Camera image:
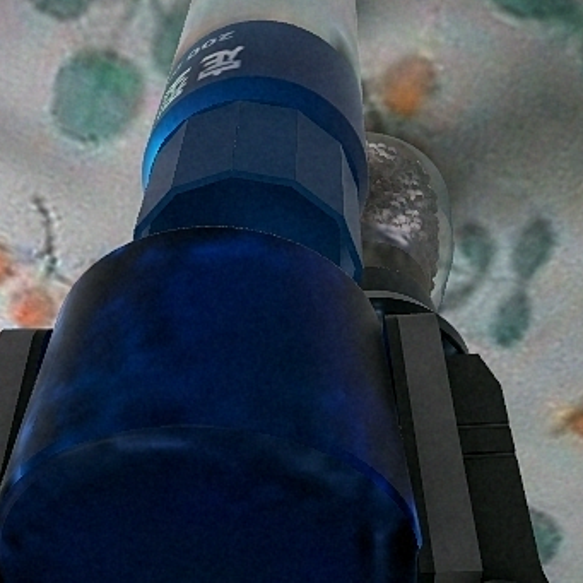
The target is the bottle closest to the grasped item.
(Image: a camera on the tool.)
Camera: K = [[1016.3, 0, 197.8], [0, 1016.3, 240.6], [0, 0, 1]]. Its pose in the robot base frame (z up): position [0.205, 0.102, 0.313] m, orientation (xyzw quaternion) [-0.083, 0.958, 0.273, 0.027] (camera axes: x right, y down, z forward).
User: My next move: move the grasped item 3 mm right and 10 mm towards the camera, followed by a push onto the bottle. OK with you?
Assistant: Not yet. That move goes the wrong way. Tilt the grasped item's rear end 3° left and 7° towards the camera, pivoting on its leading end. Shift the grasped item 3 mm right and 10 mm away from the camera. Then guide it straight on.
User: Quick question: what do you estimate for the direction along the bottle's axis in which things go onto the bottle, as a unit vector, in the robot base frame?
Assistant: [0.00, 0.00, -1.00]
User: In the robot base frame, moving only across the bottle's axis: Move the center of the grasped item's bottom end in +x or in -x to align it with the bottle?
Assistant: -x
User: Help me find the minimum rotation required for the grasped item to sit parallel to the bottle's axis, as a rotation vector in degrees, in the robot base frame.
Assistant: [7, 3, 0]
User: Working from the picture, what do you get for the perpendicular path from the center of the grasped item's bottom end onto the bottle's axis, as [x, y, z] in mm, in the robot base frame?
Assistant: [-3.2, 10.2, 0.0]
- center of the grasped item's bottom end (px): (218, 353)
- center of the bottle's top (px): (243, 274)
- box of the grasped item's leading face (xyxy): [55, 224, 383, 457]
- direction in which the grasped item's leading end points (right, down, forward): [0.06, -0.63, 0.78]
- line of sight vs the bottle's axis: 33°
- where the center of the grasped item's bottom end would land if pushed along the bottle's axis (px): (235, 222)
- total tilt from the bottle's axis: 8°
